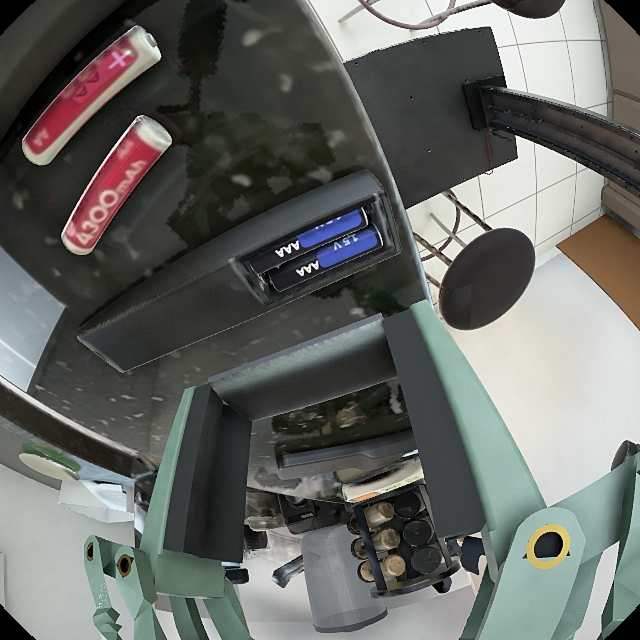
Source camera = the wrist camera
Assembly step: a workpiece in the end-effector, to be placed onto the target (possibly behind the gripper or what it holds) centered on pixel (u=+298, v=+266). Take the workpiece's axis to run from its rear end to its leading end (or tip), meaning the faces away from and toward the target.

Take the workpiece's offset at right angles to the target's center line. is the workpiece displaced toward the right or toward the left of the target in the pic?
toward the left
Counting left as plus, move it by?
-6.4 mm
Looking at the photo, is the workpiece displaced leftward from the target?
Yes
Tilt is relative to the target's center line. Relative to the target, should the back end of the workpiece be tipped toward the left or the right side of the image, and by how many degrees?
Toward the right side, 9 degrees
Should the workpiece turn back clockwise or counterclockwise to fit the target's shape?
clockwise
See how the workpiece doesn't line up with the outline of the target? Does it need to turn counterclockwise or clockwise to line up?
clockwise
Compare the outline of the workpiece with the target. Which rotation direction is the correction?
Clockwise
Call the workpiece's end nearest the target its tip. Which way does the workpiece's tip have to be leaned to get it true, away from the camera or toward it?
Toward
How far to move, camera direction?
11.8 mm toward the camera.
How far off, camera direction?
11.8 mm too far from the camera.
